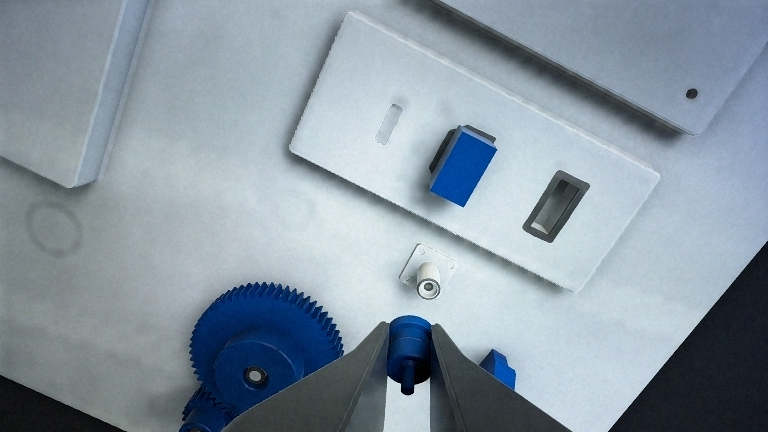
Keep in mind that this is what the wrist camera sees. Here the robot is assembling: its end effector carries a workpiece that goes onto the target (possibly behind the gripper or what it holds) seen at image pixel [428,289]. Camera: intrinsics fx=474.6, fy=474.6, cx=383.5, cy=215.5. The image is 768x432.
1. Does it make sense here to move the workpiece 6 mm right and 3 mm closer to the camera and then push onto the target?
No. Swing the workpiece's tail end 15° closer to the camera, pivoting on its leading end. Then make that move, and guide it straight on.
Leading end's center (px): (410, 331)
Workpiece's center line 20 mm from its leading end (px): (407, 385)
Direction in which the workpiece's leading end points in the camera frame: [0.08, -0.54, 0.84]
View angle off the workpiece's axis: 46°
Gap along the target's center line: 24 mm
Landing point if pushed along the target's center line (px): (412, 295)
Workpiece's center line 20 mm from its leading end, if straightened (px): (408, 370)
